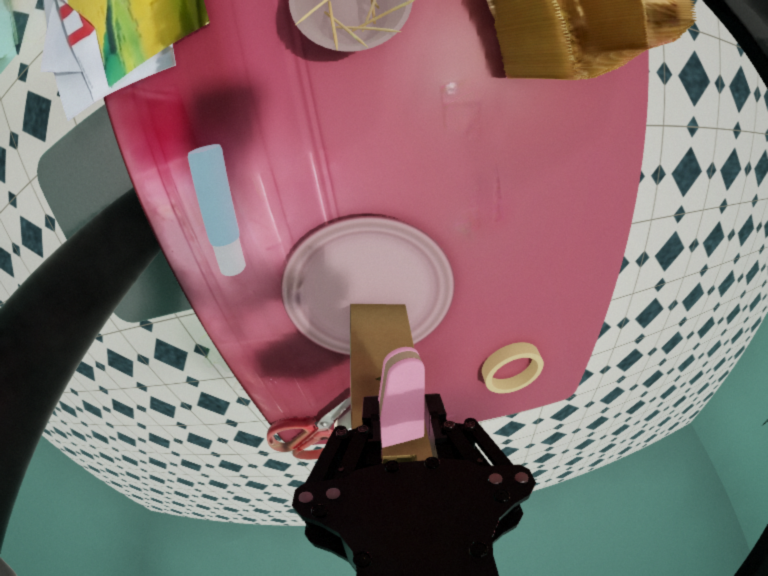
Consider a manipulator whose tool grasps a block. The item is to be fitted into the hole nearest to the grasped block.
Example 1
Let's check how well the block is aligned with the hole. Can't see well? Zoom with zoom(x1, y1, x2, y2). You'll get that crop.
zoom(260, 260, 490, 490)
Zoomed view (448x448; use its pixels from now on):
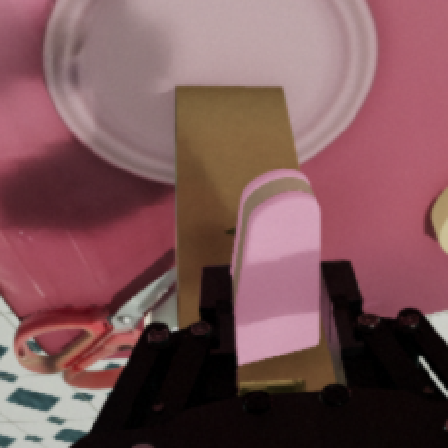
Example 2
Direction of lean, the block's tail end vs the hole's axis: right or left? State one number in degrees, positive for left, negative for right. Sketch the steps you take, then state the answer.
Leading end at (269, 344)
50 mm back along its center line: (278, 259)
If it were straight, that would be at (291, 253)
The difference has a component of 11.4 px left
At about 3.92 px/mm, that's 11.4 / 3.92 = 2.9 mm
Its tail end leans asin(2.9 / 50) = 3° that way, so its leading end points right
Answer: 3
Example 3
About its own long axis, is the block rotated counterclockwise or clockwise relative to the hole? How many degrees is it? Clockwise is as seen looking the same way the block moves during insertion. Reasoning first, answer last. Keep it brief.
Across its leading end, its midline runs from (223, 356) to (314, 332)
Matched to the hole, that would run from (222, 347) to (317, 340)
So it's rolled about 11° counterclockwise
Answer: counterclockwise, 11°
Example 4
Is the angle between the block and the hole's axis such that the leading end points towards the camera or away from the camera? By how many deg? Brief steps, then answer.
If it were straight, the block would be seen about 29° from end-on
It's seen about 26° from end-on
Its tail end leans 29 - 26 = 3° towards the camera, so its leading end points away from the camera
Answer: away, 3°
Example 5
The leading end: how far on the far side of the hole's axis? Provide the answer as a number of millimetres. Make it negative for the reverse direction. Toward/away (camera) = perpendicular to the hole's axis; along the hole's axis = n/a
14.6
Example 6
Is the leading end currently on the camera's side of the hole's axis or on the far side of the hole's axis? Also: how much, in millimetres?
far side, 14.6 mm
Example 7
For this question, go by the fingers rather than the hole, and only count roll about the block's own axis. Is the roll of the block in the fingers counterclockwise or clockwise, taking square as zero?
counterclockwise
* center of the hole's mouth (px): (256, 397)
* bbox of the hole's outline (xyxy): [204, 378, 309, 416]
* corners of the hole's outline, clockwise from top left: (204, 383), (304, 378), (309, 411), (206, 416)
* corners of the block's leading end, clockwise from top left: (219, 343), (309, 320), (319, 345), (227, 369)
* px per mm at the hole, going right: 3.2
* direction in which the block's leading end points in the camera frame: [-0.01, 0.78, 0.62]
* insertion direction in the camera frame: [-0.08, 0.80, 0.59]
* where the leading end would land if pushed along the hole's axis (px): (266, 359)
